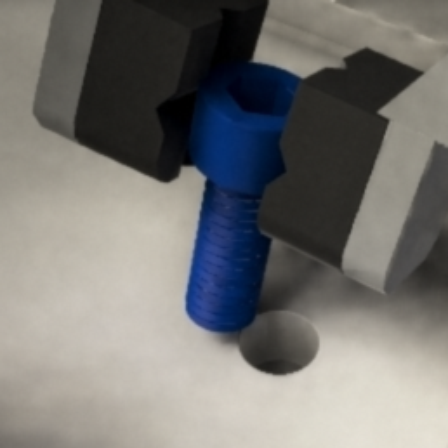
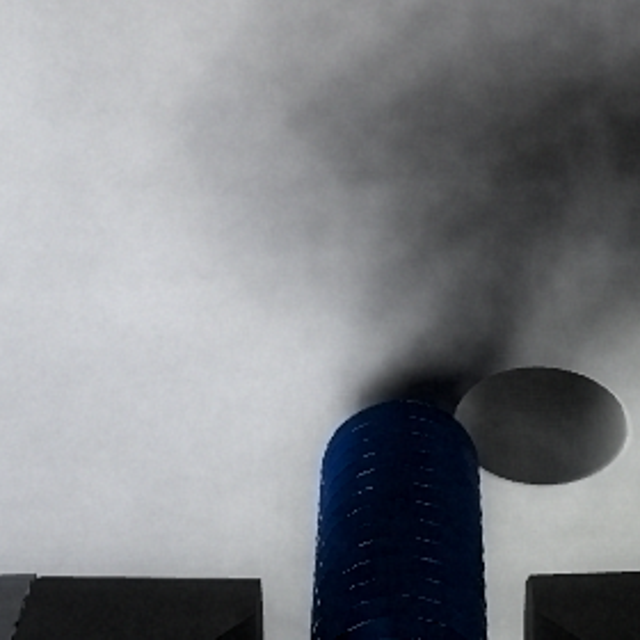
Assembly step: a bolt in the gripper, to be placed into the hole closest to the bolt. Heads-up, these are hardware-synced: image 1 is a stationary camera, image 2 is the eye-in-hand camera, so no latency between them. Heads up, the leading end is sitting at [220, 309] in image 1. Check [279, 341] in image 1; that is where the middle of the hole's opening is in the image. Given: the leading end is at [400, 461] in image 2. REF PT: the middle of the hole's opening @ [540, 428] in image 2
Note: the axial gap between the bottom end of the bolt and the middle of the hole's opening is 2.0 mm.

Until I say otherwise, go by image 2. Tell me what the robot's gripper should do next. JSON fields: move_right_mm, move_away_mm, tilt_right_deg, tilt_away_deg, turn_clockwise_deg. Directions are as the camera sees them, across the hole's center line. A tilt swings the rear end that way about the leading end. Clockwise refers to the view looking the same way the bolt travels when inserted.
{"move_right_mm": 7.2, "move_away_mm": -0.7, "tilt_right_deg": -3, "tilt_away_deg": 15, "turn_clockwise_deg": 0}
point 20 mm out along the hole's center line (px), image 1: [280, 221]
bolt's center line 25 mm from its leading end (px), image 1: [256, 121]
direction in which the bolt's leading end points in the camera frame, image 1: [-0.24, 0.71, 0.66]
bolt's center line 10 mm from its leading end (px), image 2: [399, 596]
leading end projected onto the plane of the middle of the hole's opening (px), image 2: [402, 429]
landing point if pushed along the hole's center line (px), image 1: [220, 320]
